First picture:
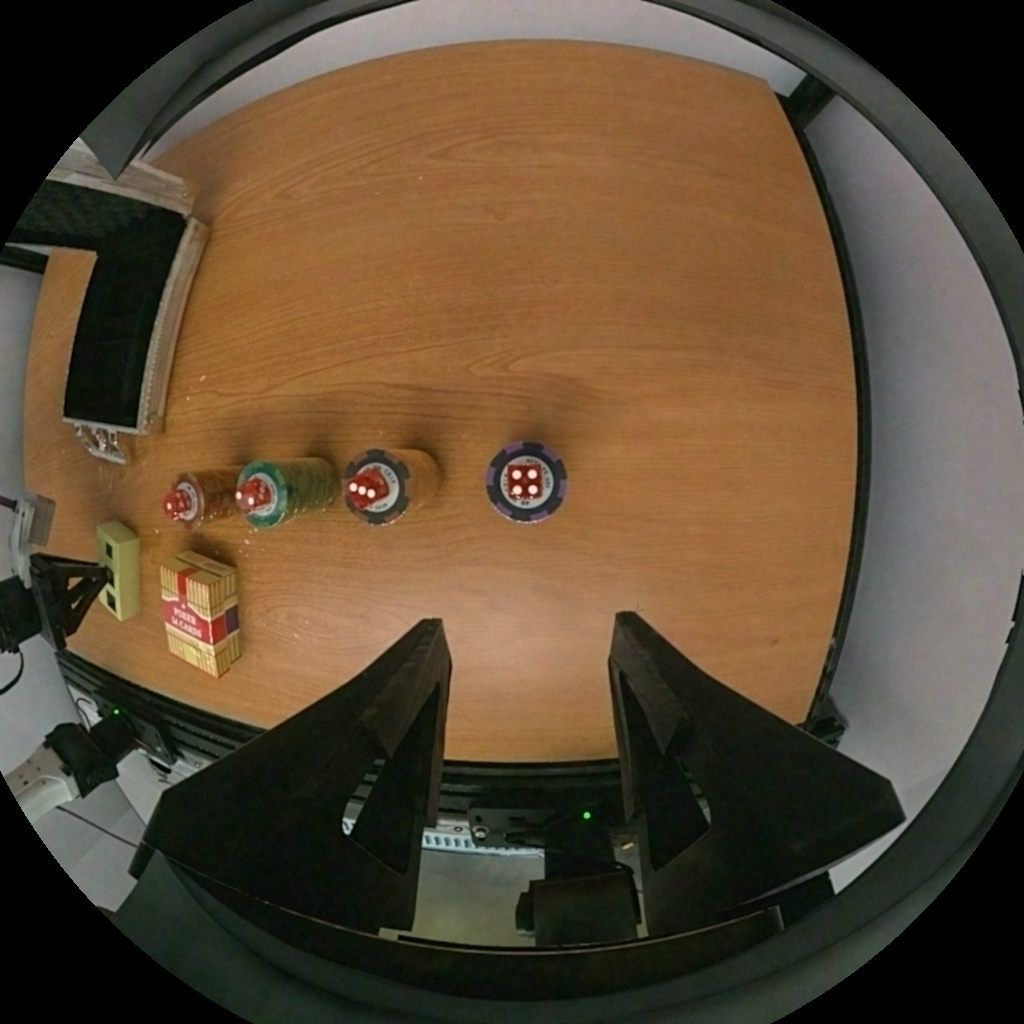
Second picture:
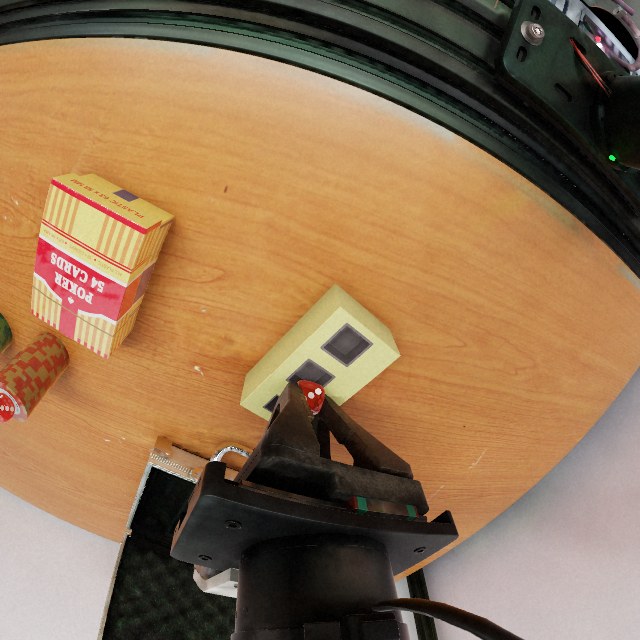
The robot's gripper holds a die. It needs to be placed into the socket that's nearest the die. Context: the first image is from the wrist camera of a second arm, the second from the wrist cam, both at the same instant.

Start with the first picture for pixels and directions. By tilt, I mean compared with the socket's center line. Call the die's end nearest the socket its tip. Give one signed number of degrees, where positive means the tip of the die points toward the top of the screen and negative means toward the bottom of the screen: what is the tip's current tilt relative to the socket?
-33
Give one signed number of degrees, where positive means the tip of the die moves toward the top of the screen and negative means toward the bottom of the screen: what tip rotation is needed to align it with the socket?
33
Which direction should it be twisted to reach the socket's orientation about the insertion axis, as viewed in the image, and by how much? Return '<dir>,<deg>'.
clockwise,21
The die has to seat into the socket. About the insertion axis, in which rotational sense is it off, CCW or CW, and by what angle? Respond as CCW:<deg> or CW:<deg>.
CCW:21
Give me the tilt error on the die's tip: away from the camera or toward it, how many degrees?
Away from the camera, 14°
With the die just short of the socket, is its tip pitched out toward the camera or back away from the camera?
Back away from the camera
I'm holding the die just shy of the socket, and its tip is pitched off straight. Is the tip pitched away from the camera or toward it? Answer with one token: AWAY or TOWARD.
AWAY
